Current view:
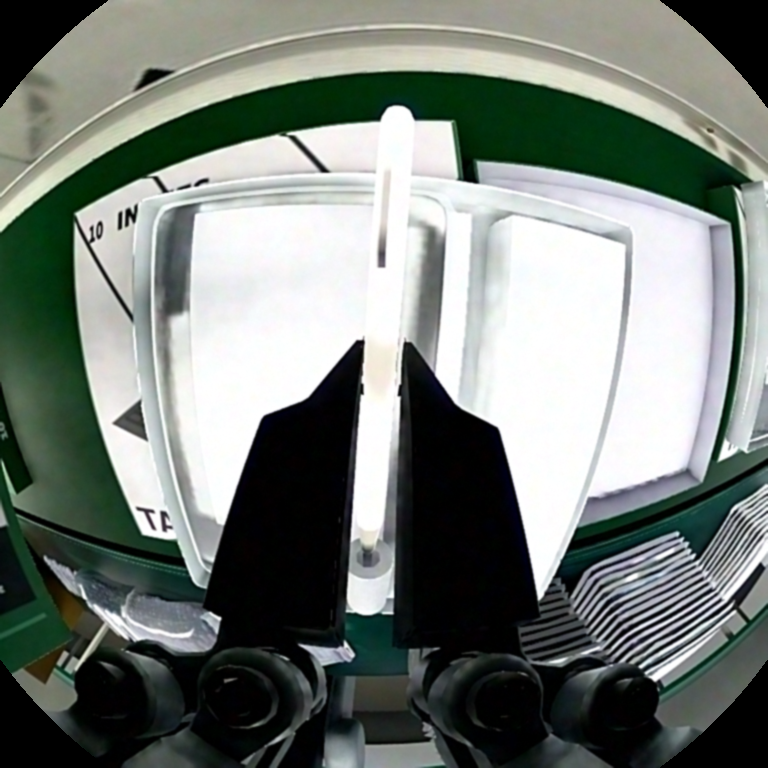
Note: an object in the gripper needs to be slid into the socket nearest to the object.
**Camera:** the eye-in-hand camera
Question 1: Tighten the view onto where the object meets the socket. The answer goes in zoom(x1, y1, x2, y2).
zoom(310, 470, 460, 620)
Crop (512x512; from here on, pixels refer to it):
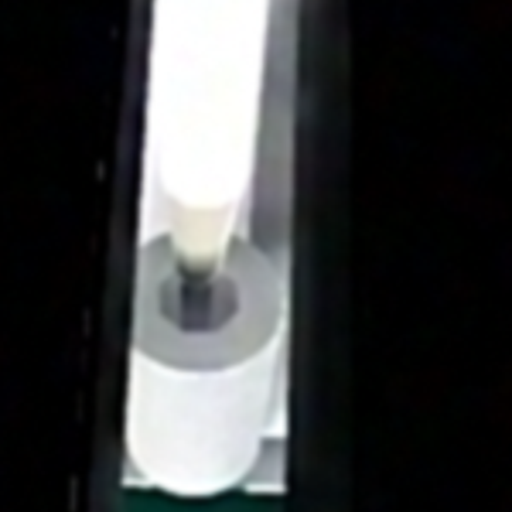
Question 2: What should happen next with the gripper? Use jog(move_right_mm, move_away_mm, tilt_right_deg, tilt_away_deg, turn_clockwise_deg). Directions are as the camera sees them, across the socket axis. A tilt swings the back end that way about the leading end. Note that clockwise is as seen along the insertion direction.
jog(0.3, 8.9, -1, -15, 0)
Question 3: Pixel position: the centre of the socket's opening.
(198, 298)
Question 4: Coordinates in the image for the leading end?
(196, 278)
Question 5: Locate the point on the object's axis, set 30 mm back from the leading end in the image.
(212, 24)
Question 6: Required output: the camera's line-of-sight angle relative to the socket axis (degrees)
26°
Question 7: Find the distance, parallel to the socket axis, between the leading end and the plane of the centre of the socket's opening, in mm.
22 mm
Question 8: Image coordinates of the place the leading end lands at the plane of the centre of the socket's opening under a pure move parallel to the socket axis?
(193, 367)
